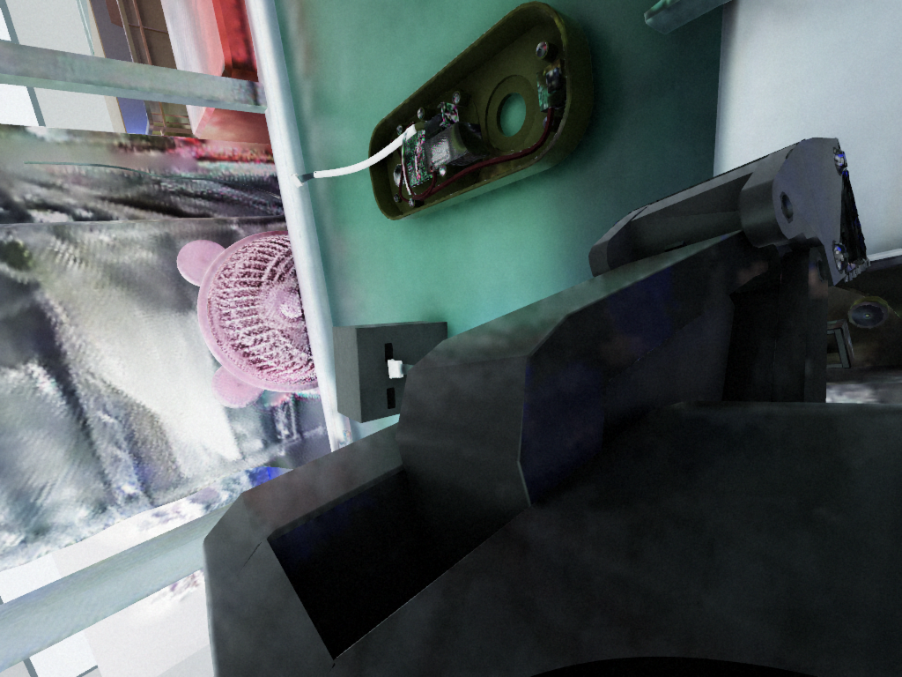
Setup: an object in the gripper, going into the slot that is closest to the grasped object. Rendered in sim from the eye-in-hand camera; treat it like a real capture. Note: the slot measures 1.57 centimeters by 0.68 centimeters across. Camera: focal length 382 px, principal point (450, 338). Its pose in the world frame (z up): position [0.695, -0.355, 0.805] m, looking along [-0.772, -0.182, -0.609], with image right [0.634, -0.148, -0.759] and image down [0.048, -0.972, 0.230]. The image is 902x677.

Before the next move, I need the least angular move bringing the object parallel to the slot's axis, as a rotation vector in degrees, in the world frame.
[0, -2, -10]

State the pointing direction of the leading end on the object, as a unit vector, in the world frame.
[-0.98, -0.17, 0.03]

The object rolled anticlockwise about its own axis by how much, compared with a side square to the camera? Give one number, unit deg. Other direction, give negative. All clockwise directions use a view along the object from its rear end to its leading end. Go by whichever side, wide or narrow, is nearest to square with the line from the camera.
2

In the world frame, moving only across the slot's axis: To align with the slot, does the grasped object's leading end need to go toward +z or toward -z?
-z

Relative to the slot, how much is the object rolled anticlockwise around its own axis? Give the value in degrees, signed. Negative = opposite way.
1

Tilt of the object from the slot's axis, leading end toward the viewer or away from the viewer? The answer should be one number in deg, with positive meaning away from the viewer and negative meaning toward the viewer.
3

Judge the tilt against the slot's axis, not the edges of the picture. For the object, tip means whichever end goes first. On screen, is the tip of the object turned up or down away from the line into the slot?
down

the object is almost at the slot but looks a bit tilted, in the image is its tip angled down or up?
its tip is angled down.
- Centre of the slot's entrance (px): (388, 353)
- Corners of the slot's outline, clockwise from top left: (384, 343), (392, 342), (393, 363), (385, 364)
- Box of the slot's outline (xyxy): [384, 342, 393, 364]
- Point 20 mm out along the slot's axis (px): (403, 356)
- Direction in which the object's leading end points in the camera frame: [-0.62, 0.13, 0.78]
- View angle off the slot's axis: 31 degrees
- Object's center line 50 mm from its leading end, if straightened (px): (431, 377)
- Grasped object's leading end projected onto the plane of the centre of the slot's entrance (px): (385, 367)
